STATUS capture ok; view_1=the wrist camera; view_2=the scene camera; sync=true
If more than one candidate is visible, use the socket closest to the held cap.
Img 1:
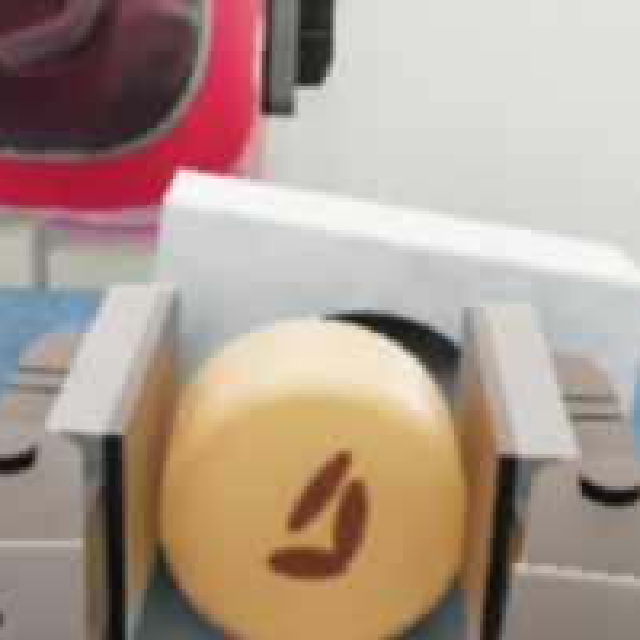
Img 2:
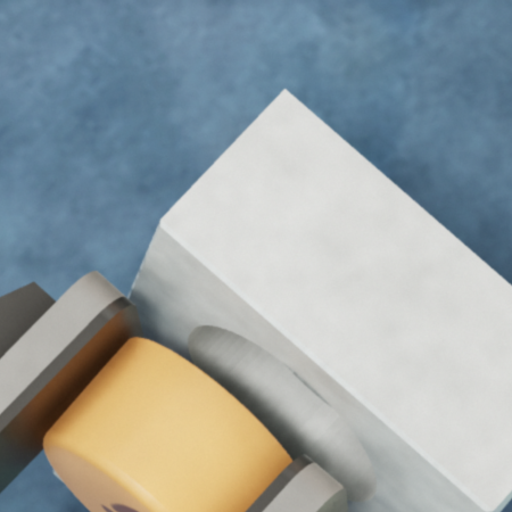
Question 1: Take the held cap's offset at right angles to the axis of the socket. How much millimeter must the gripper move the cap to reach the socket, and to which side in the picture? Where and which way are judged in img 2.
5.9 mm to the right
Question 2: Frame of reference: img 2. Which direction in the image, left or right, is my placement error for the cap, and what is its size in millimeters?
Left, 5.9 mm
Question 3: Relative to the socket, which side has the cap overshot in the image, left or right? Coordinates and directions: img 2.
Left
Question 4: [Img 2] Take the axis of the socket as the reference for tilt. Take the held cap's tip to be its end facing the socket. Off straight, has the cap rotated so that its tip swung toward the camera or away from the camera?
Toward the camera
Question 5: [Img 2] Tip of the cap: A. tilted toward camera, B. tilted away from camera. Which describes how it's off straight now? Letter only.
A
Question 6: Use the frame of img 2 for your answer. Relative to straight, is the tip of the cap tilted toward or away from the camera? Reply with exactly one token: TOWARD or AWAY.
TOWARD
